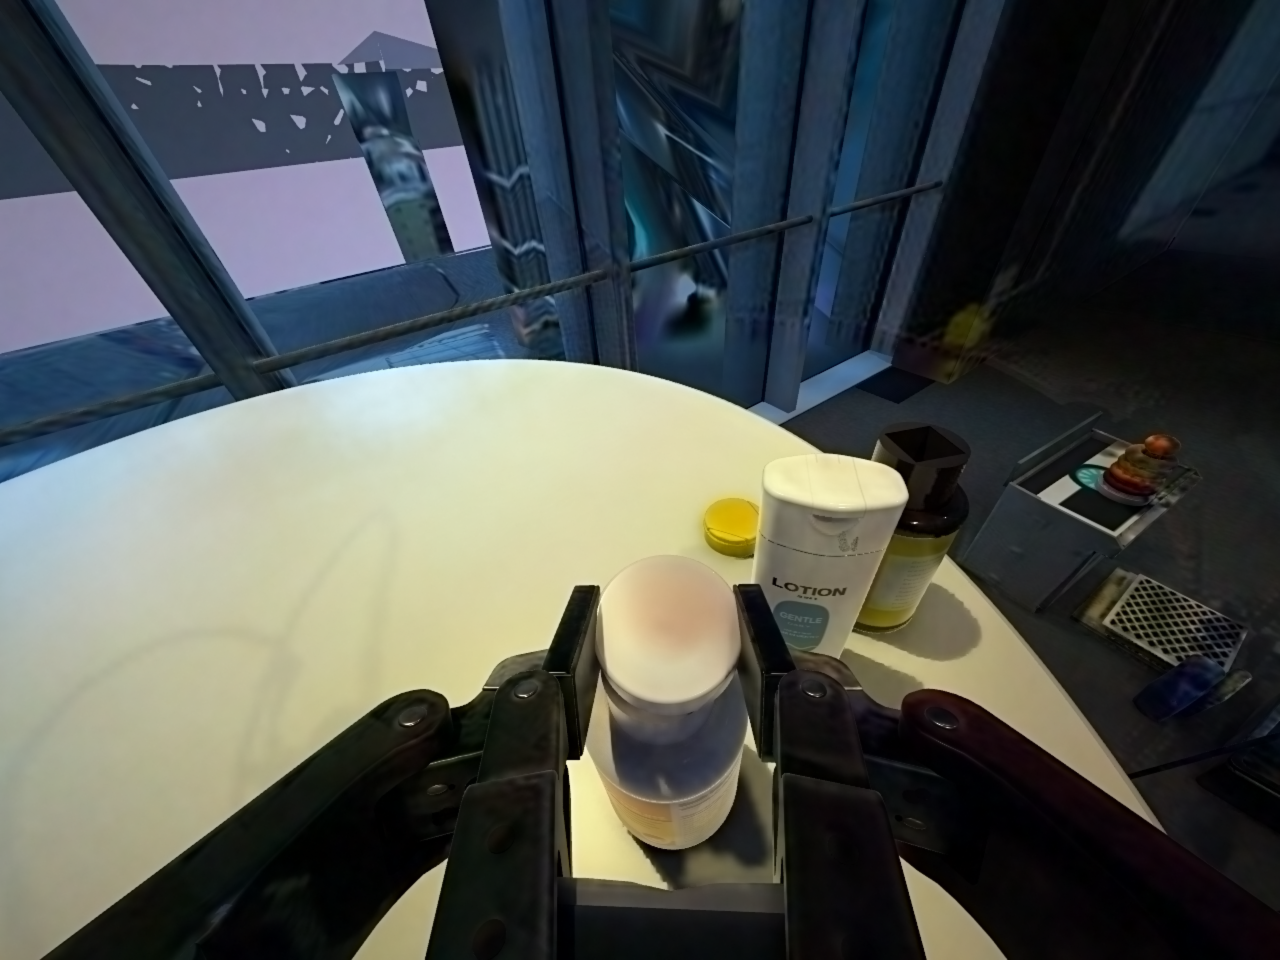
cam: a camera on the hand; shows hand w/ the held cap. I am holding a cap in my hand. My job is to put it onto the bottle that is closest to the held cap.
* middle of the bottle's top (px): (657, 661)
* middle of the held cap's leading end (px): (668, 636)
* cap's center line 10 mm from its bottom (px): (666, 623)
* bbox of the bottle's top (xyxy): [600, 611, 716, 723]
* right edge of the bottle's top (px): (715, 655)
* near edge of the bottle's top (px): (663, 723)
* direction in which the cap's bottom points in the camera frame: [0.08, 0.63, 0.77]
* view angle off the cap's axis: 20°

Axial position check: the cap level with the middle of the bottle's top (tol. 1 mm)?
no
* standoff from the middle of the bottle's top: 13 mm
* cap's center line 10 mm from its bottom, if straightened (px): (666, 616)
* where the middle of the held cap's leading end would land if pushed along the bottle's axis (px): (670, 660)

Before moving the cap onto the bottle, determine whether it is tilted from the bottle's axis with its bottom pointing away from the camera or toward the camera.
away

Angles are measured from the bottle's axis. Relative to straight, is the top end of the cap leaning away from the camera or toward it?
It leans 11 degrees toward the camera.

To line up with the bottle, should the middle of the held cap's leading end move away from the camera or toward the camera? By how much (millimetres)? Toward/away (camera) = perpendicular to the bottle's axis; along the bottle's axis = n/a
0 mm

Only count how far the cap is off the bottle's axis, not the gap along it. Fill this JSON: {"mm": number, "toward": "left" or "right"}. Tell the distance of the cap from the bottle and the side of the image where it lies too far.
{"mm": 4, "toward": "right"}

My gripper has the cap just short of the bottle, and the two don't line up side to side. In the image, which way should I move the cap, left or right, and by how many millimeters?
Left, 4 mm
